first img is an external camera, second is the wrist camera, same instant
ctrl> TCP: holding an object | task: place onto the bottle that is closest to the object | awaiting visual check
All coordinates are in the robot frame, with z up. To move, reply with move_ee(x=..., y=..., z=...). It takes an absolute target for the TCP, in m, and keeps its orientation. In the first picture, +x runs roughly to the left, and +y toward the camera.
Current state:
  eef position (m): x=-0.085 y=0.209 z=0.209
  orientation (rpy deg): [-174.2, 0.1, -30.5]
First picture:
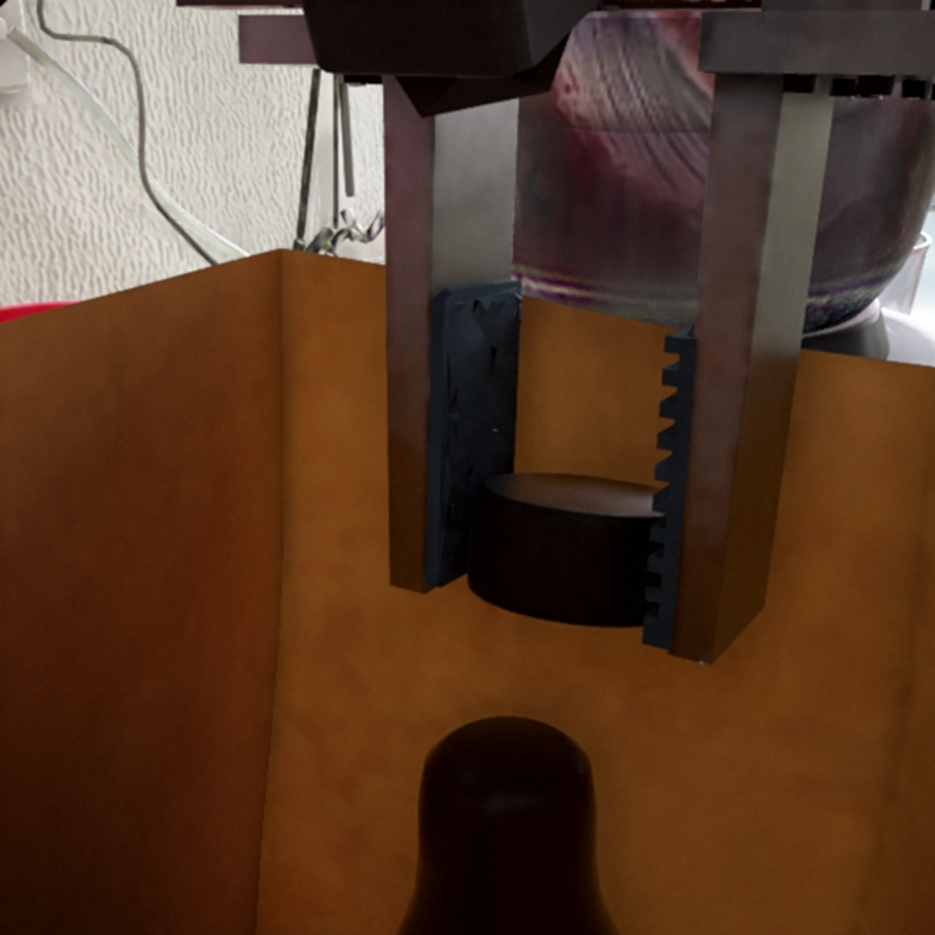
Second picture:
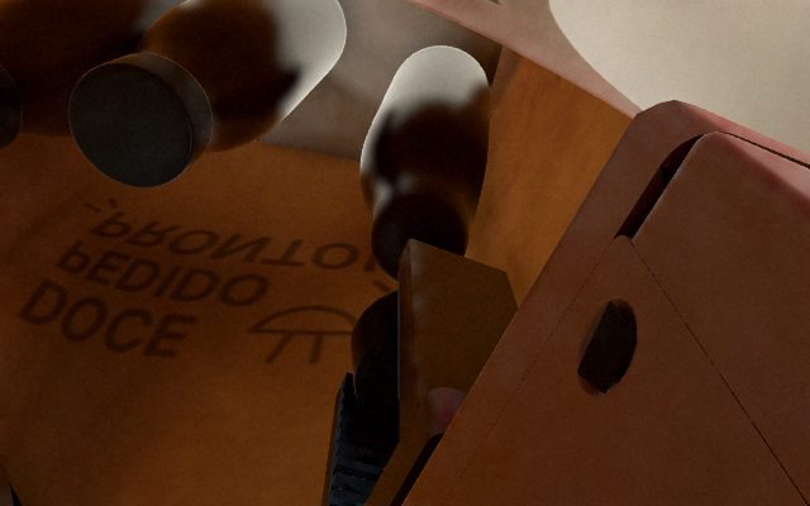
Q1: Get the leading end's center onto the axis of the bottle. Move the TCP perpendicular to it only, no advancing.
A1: move_ee(x=-0.075, y=0.209, z=0.209)
